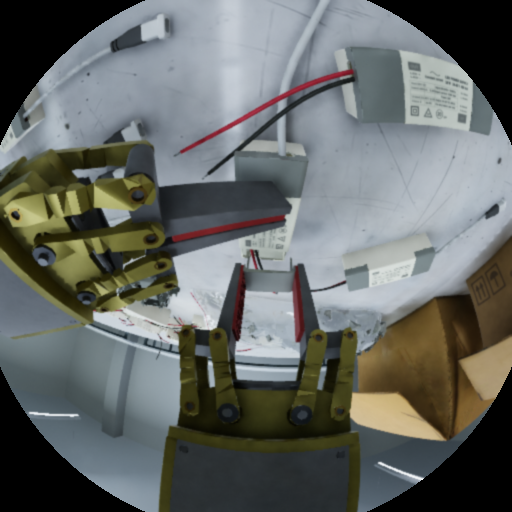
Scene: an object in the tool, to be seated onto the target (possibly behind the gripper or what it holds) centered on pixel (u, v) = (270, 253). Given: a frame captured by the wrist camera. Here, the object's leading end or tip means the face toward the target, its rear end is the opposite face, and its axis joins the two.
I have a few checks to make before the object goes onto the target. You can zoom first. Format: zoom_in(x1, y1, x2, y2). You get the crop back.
zoom_in(230, 210, 330, 310)
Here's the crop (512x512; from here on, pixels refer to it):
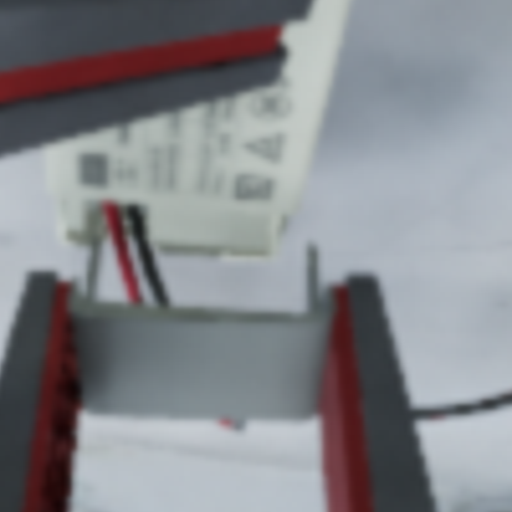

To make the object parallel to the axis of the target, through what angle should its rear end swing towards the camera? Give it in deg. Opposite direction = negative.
-10

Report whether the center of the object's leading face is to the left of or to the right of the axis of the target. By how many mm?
0.6 mm left

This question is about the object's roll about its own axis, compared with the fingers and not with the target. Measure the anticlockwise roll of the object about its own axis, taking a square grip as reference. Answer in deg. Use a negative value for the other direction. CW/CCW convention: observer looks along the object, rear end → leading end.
0

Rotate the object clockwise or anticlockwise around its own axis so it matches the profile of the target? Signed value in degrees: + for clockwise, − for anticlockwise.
4

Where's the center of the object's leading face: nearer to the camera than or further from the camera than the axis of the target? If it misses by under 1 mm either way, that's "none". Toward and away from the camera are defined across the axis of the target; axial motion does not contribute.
further
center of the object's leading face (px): [203, 288]
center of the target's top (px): [209, 225]
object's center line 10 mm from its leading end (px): [201, 333]
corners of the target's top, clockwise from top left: [148, 195], [277, 205], [266, 252], [146, 243]
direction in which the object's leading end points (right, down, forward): [0.08, -0.69, 0.72]
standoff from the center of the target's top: 6.3 mm
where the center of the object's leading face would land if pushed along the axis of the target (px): [204, 257]
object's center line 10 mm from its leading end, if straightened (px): [200, 340]
